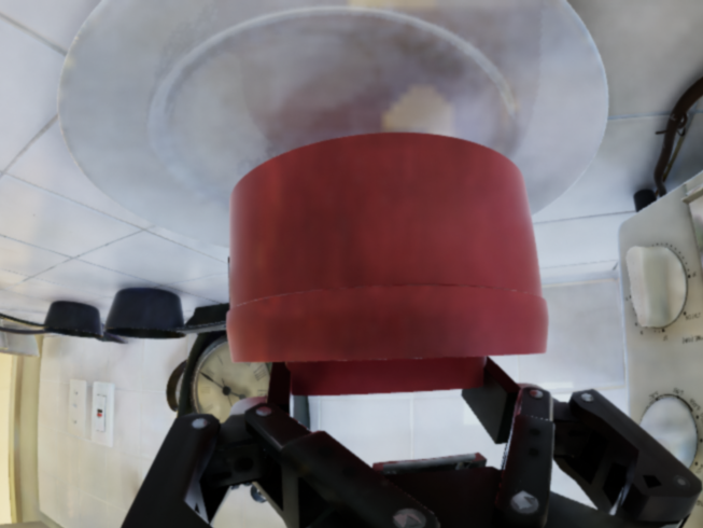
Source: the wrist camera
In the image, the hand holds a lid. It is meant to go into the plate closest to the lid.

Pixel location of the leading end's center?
(377, 205)

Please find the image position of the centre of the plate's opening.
(333, 170)

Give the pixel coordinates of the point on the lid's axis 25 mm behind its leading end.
(382, 265)

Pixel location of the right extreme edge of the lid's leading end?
(515, 203)

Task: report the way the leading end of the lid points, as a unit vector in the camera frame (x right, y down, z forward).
[-0.02, -0.99, 0.11]

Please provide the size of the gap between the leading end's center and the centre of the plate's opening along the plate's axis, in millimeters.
10.5

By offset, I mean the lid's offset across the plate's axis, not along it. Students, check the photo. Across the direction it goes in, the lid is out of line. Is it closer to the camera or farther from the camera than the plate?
Farther

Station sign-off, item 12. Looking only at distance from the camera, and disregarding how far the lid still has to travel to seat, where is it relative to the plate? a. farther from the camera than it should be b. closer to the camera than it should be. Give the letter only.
a

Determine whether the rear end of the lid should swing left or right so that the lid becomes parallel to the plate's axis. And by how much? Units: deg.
2° left

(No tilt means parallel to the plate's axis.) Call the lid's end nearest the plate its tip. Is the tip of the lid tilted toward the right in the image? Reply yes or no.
no

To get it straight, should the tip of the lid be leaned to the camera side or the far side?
Lean it 6° to the far side.
